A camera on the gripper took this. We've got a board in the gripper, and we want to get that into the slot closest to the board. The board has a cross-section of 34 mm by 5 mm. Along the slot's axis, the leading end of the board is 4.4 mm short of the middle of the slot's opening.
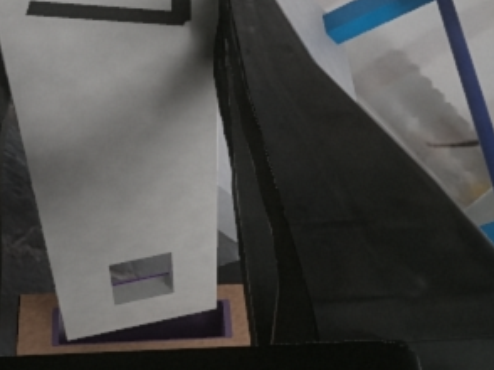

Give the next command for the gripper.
Twist the board 10° clockwise, as seen from its back end. Then push it straight in.
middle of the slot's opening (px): (141, 322)
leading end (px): (140, 314)
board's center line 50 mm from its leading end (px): (126, 189)
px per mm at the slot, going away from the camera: 4.2
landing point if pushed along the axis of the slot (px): (141, 323)
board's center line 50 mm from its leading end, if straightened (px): (123, 194)
